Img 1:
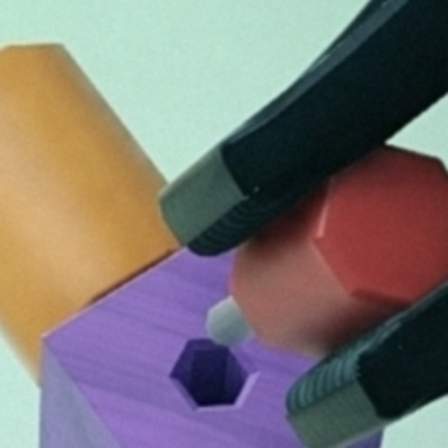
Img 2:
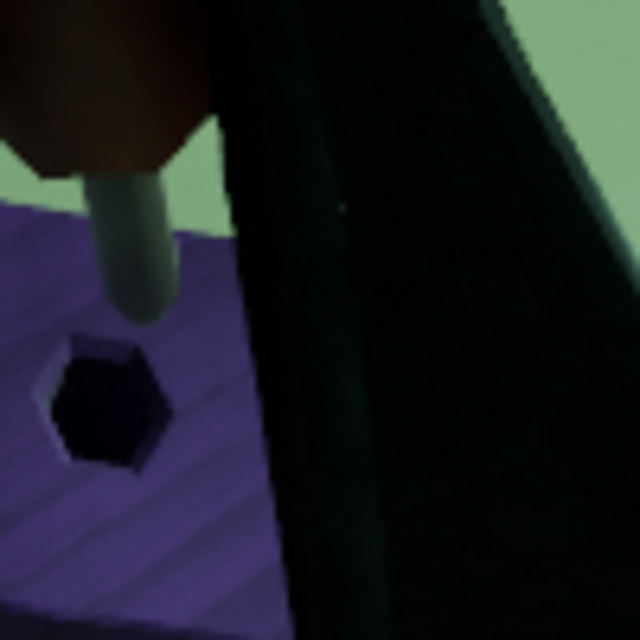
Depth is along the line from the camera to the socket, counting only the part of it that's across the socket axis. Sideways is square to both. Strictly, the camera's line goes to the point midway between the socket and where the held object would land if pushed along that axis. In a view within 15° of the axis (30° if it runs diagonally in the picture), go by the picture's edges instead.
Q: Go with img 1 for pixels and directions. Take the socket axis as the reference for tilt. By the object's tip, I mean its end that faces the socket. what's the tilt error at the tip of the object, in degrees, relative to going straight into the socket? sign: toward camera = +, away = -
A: -12°
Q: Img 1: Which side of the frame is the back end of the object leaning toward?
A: Right
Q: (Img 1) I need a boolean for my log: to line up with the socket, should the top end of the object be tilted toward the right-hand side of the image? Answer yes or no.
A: no
